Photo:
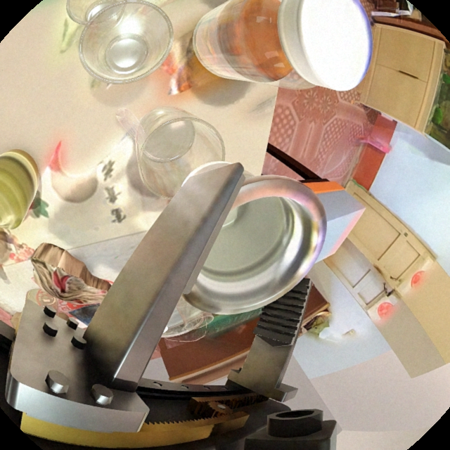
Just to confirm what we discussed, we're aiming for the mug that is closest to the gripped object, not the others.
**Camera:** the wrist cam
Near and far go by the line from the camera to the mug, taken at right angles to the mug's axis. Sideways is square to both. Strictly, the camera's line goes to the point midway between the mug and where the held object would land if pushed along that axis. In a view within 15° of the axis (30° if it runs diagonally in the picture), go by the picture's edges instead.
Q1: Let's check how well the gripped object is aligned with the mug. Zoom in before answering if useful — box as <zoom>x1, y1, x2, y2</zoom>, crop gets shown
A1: <zoom>30, 60, 290, 320</zoom>
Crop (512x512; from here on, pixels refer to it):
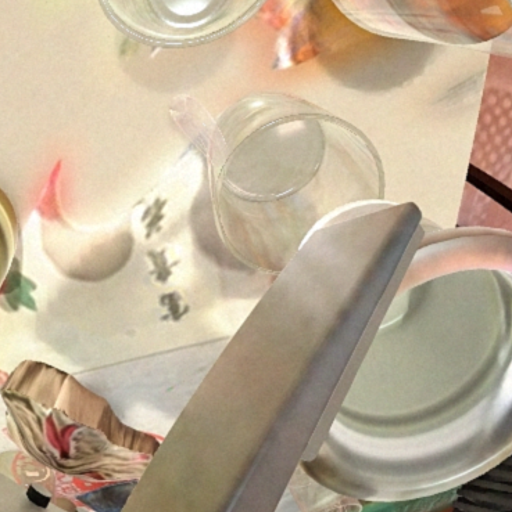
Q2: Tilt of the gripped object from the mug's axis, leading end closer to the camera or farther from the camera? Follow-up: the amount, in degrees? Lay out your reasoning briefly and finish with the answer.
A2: If it were straight, the gripped object would be seen about 42° from end-on
It's seen about 28° from end-on
Its back end leans 42 - 28 = 14° closer to the camera, so its leading end points farther from the camera
=> Farther, 14°
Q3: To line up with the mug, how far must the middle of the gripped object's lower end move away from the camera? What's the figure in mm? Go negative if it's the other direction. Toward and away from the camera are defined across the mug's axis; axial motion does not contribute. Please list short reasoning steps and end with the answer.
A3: Leading end at [367, 271], mug at [303, 201]
Gap along the axis ≈ 36.1 mm
Pushed straight in, it lands at [334, 226]
Its miss has a component of 37.5 px farther from the camera
Scale that way ≈ 2.0 px/mm
Offset = 37.5 / 2.0 = 18.8 mm
=> -18.8
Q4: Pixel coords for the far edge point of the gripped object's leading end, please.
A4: [400, 320]
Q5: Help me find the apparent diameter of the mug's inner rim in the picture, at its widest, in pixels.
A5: 168 px
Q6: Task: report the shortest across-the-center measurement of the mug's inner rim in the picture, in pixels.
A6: 144 px
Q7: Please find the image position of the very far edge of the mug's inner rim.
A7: [342, 254]
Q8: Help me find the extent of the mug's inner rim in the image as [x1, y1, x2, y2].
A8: [219, 119, 379, 271]
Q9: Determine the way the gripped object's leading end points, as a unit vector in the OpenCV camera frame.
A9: [-0.31, -0.50, 0.81]
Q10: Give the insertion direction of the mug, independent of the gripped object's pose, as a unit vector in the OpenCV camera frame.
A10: [-0.43, -0.64, 0.64]
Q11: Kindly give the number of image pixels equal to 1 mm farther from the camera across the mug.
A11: 2.1
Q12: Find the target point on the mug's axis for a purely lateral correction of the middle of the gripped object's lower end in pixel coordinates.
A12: [332, 244]
